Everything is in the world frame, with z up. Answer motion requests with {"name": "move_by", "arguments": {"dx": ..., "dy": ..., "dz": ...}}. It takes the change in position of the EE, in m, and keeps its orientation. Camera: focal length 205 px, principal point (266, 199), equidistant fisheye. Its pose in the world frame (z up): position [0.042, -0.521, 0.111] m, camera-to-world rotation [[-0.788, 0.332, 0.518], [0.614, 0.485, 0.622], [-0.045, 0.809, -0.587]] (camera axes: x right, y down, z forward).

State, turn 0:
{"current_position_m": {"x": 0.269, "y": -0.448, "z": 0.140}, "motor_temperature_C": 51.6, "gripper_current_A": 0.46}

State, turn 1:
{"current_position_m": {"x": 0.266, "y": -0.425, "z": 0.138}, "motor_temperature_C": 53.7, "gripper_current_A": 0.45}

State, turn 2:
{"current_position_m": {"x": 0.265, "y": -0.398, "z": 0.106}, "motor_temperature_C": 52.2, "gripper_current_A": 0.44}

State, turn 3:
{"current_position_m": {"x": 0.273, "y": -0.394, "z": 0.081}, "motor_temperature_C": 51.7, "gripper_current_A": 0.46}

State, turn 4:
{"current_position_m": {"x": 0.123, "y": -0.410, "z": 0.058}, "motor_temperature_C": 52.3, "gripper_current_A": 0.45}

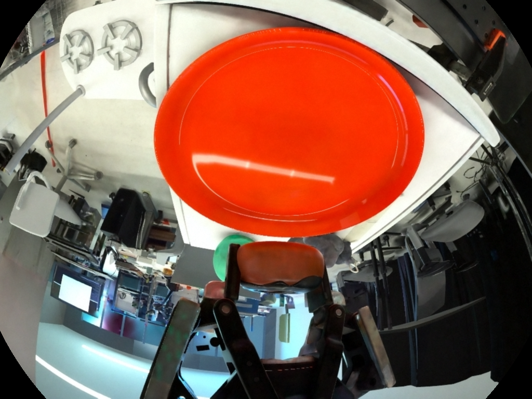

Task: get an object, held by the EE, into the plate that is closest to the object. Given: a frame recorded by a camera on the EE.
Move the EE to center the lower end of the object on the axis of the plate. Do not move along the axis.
{"name": "move_by", "arguments": {"dx": -0.024, "dy": -0.021, "dz": 0.000}}
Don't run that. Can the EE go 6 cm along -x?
{"name": "move_by", "arguments": {"dx": -0.060, "dy": 0.000, "dz": 0.000}}
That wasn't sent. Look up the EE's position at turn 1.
{"x": 0.266, "y": -0.425, "z": 0.138}
